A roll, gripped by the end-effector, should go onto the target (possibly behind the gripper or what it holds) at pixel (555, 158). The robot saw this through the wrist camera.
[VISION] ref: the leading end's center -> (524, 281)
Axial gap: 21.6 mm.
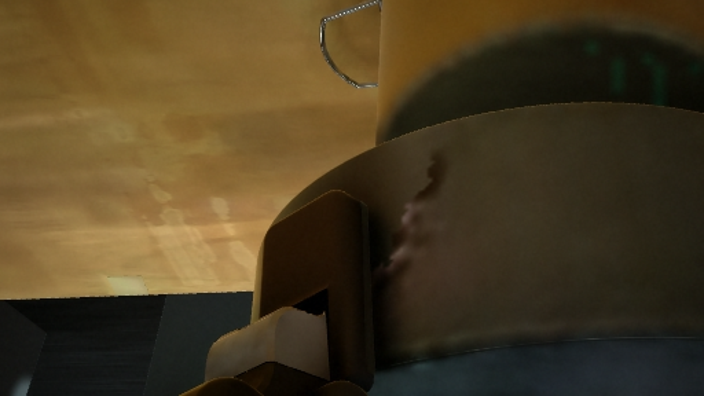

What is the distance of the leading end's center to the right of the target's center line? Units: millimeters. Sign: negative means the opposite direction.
-10.9
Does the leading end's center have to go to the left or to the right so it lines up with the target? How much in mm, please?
right, 10.9 mm
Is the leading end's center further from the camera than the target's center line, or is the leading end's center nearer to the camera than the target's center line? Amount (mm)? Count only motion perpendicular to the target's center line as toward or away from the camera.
further, 23.2 mm
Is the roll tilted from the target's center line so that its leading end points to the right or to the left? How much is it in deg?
left, 3°
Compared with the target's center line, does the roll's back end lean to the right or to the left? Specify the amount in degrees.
right, 3°
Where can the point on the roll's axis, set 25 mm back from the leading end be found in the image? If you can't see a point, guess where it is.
(538, 372)
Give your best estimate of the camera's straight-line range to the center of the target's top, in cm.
18.6 cm
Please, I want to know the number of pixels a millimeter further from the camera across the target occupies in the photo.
2.4
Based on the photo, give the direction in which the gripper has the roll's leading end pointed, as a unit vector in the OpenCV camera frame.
[0.01, -0.82, 0.57]
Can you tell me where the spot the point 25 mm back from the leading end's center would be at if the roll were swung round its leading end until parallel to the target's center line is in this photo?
(532, 372)
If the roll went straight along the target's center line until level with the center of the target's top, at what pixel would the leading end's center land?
(518, 213)
